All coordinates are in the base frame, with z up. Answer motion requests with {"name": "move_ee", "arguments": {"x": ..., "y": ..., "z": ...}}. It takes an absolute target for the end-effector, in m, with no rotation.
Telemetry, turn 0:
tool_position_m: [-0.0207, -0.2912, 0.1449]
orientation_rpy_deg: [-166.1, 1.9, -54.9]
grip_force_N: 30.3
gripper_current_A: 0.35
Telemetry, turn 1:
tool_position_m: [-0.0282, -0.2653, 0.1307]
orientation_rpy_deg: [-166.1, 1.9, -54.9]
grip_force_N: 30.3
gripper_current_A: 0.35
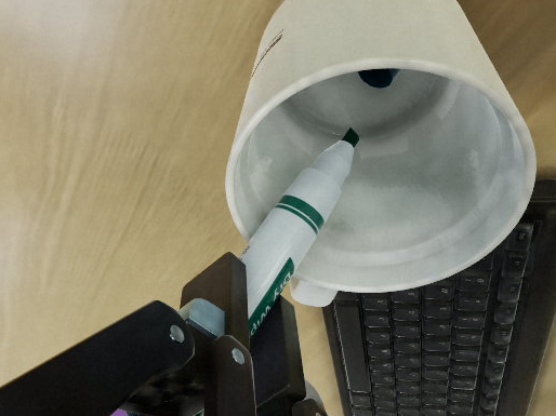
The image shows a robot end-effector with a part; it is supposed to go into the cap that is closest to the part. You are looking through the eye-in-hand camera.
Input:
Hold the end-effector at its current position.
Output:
{"name": "move_ee", "arguments": {"x": -0.0282, "y": -0.2653, "z": 0.1307}}
